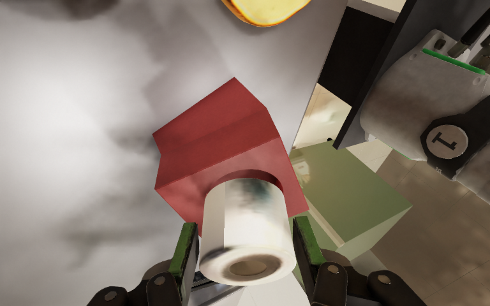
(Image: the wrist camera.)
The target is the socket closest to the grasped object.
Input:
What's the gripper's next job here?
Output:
Tilt the grasped object's tail end 6.9° to the right and 6.0° toward the viewer, pivoting on its leading end. Shift the grasped object 0.60 cm away from the viewer. Then push it straight in.

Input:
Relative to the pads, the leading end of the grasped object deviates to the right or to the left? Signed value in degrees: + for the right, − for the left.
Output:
0.0

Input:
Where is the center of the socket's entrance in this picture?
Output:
(244, 199)

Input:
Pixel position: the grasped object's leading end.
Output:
(244, 203)

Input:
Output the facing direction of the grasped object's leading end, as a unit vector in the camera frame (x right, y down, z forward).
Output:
[-0.04, -0.69, 0.73]

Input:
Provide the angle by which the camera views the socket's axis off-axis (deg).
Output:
47.7°

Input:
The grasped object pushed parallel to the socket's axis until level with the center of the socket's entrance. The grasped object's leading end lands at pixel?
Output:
(243, 194)
